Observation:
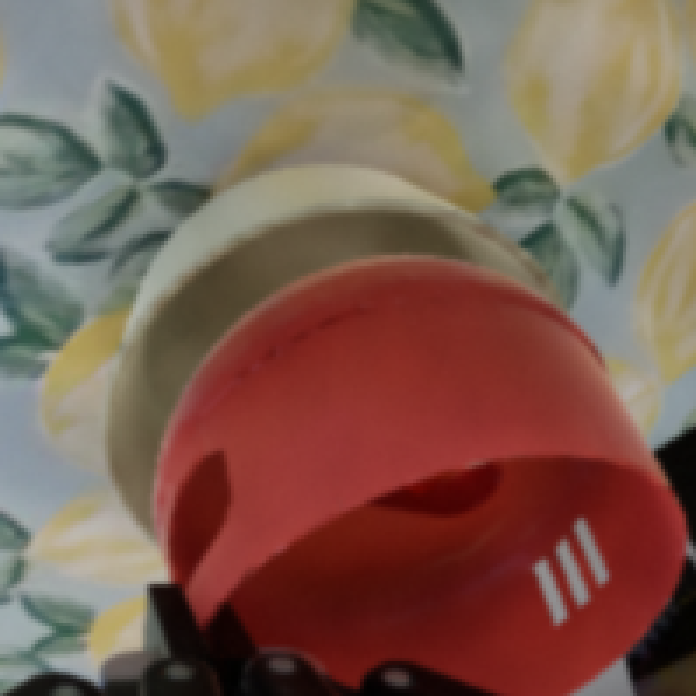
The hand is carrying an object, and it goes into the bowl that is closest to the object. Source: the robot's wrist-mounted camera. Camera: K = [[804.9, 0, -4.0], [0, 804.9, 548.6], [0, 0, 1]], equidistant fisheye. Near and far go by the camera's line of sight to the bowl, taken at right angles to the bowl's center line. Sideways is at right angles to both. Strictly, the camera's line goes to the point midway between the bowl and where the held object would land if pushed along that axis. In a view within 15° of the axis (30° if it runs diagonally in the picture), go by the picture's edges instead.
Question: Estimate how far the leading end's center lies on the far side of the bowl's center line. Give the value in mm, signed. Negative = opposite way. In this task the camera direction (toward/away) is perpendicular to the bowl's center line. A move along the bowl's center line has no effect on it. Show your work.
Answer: Leading end at (369, 425), bowl at (353, 435)
Gap along the axis ≈ 12.2 mm
Pushed straight in, it lands at (358, 398)
Its miss has a component of 33.1 px towards the camera
Scale that way ≈ 2.68 px/mm
Offset = 33.1 / 2.68 = 12.4 mm
Answer: -12.4

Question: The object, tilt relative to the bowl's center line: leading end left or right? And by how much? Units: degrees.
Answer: 0°

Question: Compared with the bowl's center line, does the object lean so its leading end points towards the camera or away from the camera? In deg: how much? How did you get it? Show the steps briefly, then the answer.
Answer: Leading end at (369, 425)
50 mm back along its center line: (425, 578)
If it were straight, that would be at (420, 568)
The difference has a component of 11.4 px away from the camera
At about 2.68 px/mm, that's 11.4 / 2.68 = 4.3 mm
Its back end leans asin(4.3 / 50) = 5° that way, so its leading end points towards the camera
Answer: Towards, 5°
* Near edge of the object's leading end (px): (308, 271)
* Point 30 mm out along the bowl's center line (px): (378, 509)
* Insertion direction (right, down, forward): [0.09, -0.74, 0.67]
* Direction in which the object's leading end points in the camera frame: [0.04, -0.78, 0.62]
